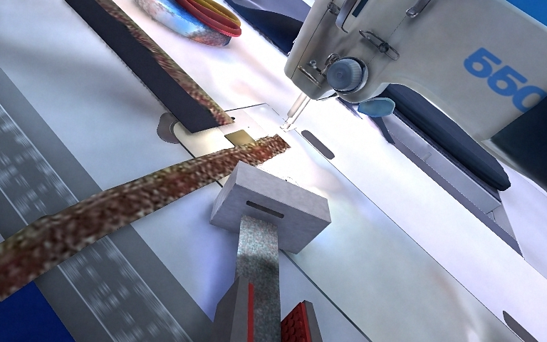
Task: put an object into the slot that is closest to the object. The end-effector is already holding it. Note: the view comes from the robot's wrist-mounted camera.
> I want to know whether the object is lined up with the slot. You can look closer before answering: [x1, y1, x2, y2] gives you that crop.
[150, 112, 380, 342]
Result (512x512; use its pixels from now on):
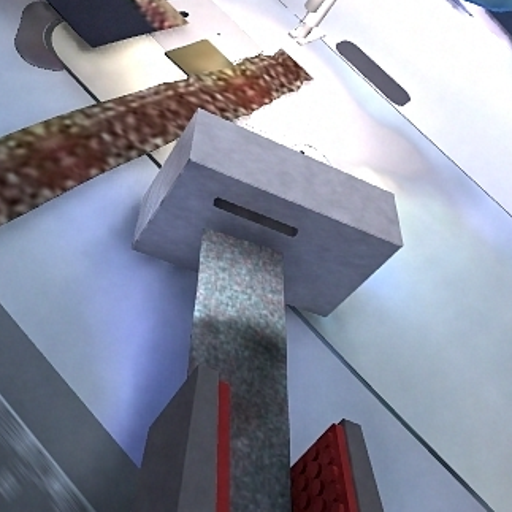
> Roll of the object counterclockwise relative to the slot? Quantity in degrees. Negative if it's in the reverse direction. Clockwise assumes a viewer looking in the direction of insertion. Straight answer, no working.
4
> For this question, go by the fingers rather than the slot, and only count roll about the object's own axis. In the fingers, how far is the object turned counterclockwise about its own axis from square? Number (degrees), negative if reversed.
6
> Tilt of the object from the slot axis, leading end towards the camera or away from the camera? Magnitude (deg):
Away, 3 deg
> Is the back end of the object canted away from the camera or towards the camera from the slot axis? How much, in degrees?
Towards, 3 deg
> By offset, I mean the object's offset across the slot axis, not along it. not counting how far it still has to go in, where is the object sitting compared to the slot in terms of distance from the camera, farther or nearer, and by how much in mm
farther, 6 mm
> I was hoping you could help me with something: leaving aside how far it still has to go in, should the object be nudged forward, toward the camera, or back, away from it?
forward
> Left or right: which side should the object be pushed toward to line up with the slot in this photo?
right
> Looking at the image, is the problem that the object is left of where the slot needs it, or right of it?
It's left of it.
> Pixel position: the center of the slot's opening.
(256, 217)
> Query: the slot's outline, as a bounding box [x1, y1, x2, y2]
[213, 198, 298, 235]
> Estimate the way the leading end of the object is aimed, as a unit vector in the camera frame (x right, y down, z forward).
[-0.01, -0.59, 0.81]
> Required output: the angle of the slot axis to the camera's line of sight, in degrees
47 deg
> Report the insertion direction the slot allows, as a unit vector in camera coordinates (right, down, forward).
[0.01, -0.64, 0.77]
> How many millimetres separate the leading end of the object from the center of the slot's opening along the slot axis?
5 mm
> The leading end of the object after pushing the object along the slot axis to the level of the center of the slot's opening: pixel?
(244, 229)
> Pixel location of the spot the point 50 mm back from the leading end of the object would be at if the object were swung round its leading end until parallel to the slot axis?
(233, 400)
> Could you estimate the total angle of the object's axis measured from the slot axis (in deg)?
4 deg
